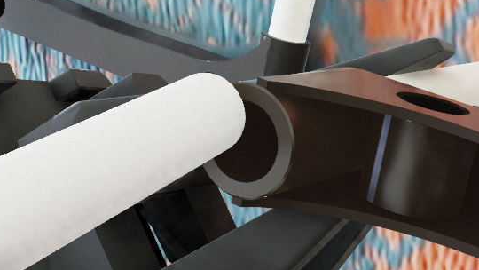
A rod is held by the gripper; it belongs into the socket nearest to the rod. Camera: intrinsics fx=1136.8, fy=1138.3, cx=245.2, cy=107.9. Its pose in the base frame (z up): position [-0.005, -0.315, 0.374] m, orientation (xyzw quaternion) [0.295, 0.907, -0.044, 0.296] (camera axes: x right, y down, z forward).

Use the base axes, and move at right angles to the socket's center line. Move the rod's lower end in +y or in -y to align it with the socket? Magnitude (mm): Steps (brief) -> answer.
Move down in the image ≈ 5.6 mm, along [0.43, 0.90, 0.00]
Move away from the camera ≈ -3.5 mm, along [0.90, -0.43, 0.00]
y: 5.6 × 0.9 + -3.5 × -0.43 = 6.5 mm
Answer: +y, 6.5 mm
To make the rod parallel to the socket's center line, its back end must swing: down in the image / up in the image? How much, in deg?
Up, 9°
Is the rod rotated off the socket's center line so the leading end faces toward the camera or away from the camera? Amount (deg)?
Away, 9°
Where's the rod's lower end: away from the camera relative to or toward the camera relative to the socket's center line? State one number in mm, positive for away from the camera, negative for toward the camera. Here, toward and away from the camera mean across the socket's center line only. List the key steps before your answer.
Leading end at (207, 113), socket at (243, 141)
Gap along the axis ≈ 3.3 mm
Pushed straight in, it lands at (219, 111)
Its miss has a component of 17.6 px away from the camera
Scale that way ≈ 4.96 px/mm
Offset = 17.6 / 4.96 = 3.5 mm
Answer: 3.5
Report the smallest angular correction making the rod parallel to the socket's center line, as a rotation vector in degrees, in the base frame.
[11, 4, 0]
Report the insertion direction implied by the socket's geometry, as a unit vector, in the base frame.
[0.00, 0.00, -1.00]
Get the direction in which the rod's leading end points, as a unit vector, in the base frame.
[0.07, -0.20, -0.98]
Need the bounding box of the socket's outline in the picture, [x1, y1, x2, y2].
[209, 99, 278, 182]
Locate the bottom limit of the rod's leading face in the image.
(217, 152)
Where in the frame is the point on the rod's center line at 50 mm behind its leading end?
(32, 201)
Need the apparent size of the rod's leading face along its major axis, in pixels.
82 px
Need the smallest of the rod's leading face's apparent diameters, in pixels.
71 px
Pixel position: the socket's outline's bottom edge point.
(250, 182)
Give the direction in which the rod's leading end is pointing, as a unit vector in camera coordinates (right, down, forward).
[0.40, -0.21, 0.89]
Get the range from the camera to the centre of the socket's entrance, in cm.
18.5 cm
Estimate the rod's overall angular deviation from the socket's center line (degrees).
12°
